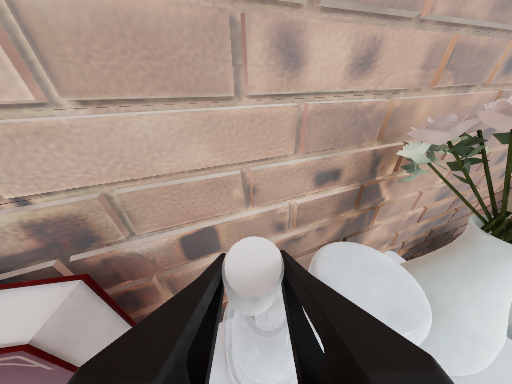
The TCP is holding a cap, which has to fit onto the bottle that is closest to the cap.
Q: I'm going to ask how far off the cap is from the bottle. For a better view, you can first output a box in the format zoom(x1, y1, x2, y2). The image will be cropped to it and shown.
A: zoom(190, 210, 310, 330)
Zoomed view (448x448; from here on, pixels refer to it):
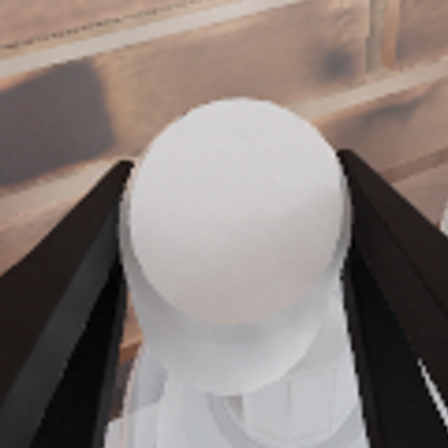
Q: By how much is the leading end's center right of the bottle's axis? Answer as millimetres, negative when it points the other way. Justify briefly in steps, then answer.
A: Leading end at [233, 267], bottle at [288, 283]
Gap along the axis ≈ 5.7 mm
Pushed straight on, it lands at [234, 284]
Its miss has a component of 53.5 px left
Scale that way ≈ 5.28 px/mm
Offset = 53.5 / 5.28 = 10.1 mm
So: -10.1
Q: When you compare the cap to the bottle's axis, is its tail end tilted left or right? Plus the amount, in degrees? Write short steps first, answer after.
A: Leading end at [233, 267]
20 mm back along its center line: [235, 223]
If it were straight, that would be at [226, 200]
The difference has a component of 8.1 px right
At about 6.08 px/mm, that's 8.1 / 6.08 = 1.3 mm
Its tail end leans asin(1.3 / 20) = 4° that way, so its leading end points left
So: 4 degrees right
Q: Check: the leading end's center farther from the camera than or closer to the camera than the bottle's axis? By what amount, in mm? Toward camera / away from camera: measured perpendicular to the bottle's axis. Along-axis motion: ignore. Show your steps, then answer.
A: Leading end at [233, 267], bottle at [288, 283]
Gap along the axis ≈ 5.7 mm
Pushed straight on, it lands at [234, 284]
Its miss has a component of 1.8 px farther from the camera
Scale that way ≈ 5.42 px/mm
Offset = 1.8 / 5.42 = 0.3 mm
So: 0.3 mm farther
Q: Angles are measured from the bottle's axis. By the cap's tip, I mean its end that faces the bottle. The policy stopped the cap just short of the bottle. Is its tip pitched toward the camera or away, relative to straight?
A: Its tip is pitched away from the camera.
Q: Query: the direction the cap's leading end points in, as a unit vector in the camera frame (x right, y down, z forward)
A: [-0.03, 0.74, 0.67]
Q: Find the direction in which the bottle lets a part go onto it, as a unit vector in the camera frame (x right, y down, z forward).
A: [0.04, 0.86, 0.51]
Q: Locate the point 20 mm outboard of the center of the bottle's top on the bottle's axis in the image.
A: [287, 219]
